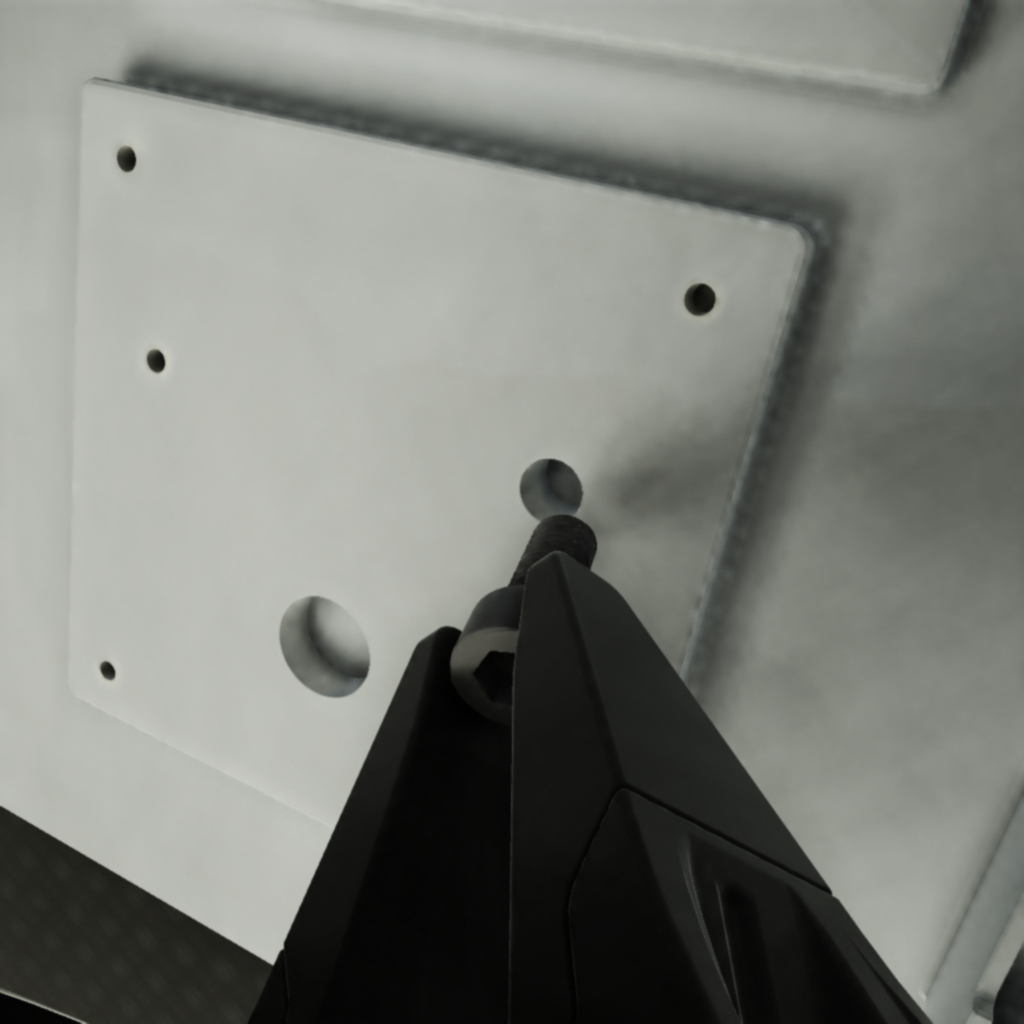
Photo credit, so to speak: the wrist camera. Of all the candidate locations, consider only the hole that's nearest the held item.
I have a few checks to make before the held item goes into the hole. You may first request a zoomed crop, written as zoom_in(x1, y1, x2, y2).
zoom_in(470, 430, 700, 660)
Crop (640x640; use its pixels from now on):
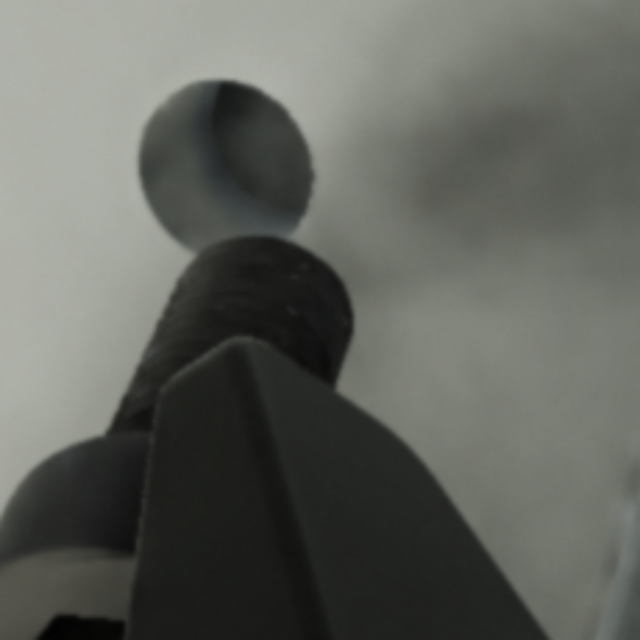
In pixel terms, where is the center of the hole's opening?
(224, 171)
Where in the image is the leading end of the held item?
(264, 309)
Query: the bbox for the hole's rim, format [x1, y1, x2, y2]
[140, 81, 310, 260]
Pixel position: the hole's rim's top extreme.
(225, 81)
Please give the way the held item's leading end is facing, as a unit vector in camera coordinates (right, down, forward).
[0.25, -0.47, 0.84]
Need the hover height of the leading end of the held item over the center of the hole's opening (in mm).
7.3
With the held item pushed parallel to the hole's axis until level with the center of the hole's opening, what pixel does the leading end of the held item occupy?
(319, 267)
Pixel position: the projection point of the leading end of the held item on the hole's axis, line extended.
(164, 208)
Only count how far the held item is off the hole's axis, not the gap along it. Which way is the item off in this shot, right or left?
It's off to the right.
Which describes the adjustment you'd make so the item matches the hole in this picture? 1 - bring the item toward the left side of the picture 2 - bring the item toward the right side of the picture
1
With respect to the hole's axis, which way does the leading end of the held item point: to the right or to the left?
left
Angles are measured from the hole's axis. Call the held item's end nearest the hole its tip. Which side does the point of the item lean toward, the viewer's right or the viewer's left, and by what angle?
The viewer's left, 9°
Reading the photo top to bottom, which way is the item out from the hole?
Toward the bottom
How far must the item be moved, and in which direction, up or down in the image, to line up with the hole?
4.2 mm up
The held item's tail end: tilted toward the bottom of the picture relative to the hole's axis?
yes
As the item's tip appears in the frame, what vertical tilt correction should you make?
Tip tilted down
